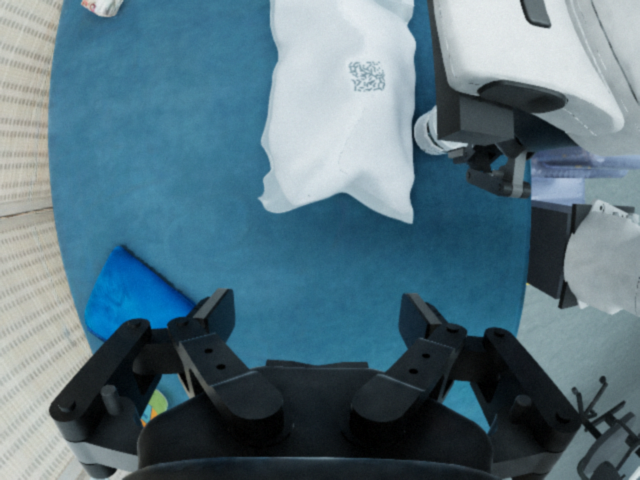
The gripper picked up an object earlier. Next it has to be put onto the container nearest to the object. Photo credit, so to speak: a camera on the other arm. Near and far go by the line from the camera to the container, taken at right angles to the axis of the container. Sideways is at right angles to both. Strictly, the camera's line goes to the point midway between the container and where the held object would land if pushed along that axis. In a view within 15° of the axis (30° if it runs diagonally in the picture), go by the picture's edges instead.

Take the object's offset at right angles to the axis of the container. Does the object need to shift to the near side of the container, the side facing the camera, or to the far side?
far
